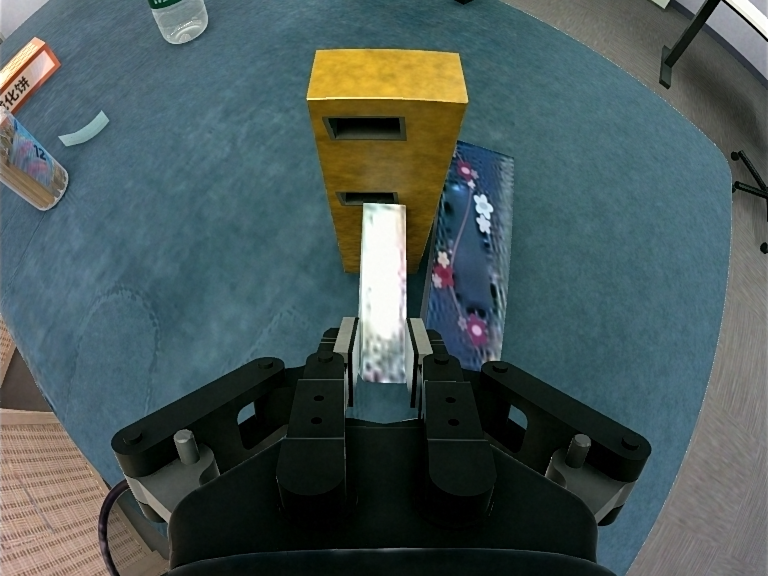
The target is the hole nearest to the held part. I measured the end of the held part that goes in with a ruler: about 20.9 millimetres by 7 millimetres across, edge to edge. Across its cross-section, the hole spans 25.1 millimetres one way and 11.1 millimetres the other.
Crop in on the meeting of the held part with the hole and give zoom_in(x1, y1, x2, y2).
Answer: zoom_in(300, 150, 530, 380)
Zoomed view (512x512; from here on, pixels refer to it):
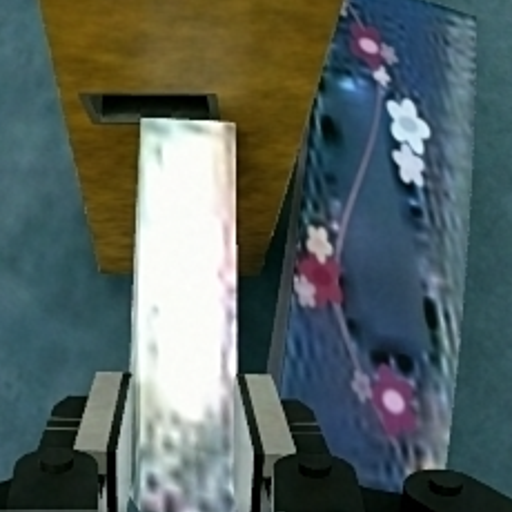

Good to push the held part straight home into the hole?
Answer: No. Tilt the held part's rear end 9° to the near side, pivoting on its leading end. Twist it 6° counterclockwise, as seen from its rear end. Shift the held part 8 mm left and 4 mm to the near side. Then slide it straight in.

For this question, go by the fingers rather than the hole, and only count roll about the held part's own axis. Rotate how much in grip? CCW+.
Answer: +6°

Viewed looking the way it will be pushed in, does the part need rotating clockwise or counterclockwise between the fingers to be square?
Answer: counterclockwise
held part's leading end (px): (187, 125)
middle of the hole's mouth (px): (151, 109)
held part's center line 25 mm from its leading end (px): (185, 240)
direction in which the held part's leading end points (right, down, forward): [0.02, -0.99, 0.14]
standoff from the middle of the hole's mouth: 1 mm
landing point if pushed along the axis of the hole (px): (187, 120)
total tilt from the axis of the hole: 9°
